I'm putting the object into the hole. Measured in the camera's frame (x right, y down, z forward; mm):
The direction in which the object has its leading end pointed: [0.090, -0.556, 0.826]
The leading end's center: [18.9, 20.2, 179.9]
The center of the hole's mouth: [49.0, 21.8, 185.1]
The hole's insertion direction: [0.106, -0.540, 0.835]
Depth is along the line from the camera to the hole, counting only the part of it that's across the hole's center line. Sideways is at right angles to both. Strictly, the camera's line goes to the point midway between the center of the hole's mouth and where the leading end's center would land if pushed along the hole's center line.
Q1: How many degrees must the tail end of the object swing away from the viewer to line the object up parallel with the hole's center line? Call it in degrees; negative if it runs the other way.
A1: -1

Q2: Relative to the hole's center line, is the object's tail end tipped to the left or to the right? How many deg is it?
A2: Right, 1°

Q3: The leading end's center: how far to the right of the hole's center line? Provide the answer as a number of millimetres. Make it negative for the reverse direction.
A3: -28.5

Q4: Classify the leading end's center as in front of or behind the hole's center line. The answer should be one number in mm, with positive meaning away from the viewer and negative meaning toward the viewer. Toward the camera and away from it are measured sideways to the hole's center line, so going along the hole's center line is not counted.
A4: -8.7
